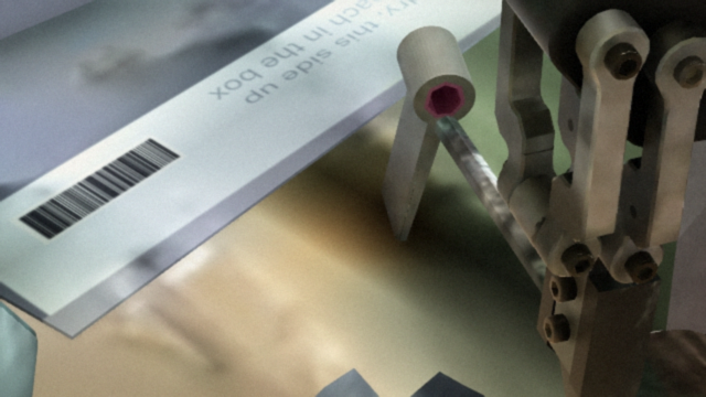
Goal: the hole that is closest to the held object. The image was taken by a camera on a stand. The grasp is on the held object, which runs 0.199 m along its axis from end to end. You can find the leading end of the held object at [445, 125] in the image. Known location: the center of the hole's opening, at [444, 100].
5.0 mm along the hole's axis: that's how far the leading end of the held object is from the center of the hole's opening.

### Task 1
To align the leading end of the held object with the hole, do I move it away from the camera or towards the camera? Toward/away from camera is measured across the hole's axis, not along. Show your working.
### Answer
Leading end at [445, 125], hole at [444, 100]
Gap along the axis ≈ 5.0 mm
Pushed straight in, it lands at [441, 113]
Its miss has a component of 11.7 px away from the camera
Scale that way ≈ 3.0 px/mm
Offset = 11.7 / 3.0 = 3.9 mm
Answer: Towards
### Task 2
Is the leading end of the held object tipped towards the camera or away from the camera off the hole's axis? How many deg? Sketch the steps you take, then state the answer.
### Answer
If it were straight, the held object would be seen about 40° from end-on
It's seen about 44° from end-on
Its back end leans 44 - 40 = 4° away from the camera, so its leading end points towards the camera
Answer: 4 deg towards
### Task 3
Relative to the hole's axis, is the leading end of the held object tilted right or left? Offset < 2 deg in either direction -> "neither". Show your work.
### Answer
Leading end at [445, 125]
50 mm back along its center line: [520, 251]
If it were straight, that would be at [491, 255]
The difference has a component of 29.0 px right
At about 4.26 px/mm, that's 29.0 / 4.26 = 6.8 mm
Its back end leans asin(6.8 / 50) = 8° that way, so its leading end points left
Answer: Left
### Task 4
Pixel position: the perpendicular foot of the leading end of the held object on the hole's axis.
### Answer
[448, 111]
